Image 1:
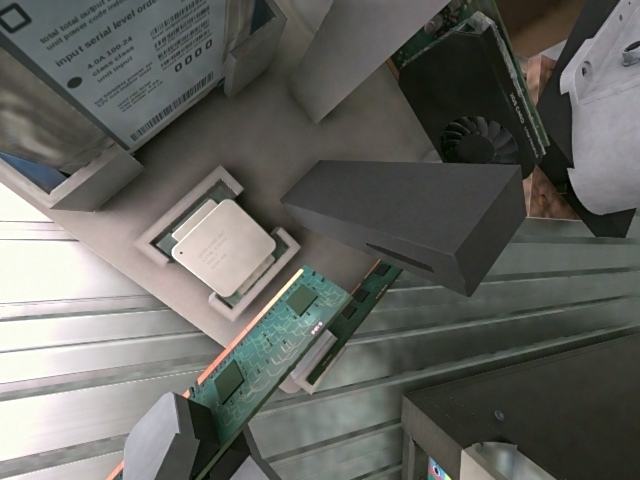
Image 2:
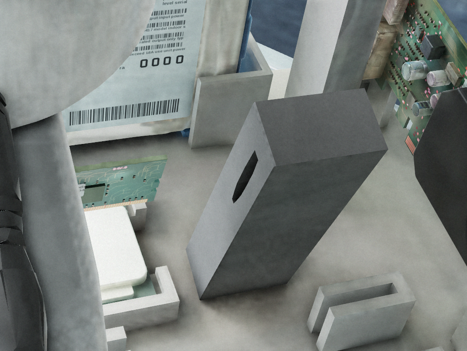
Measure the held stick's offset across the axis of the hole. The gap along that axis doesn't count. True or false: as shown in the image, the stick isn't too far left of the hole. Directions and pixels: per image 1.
False
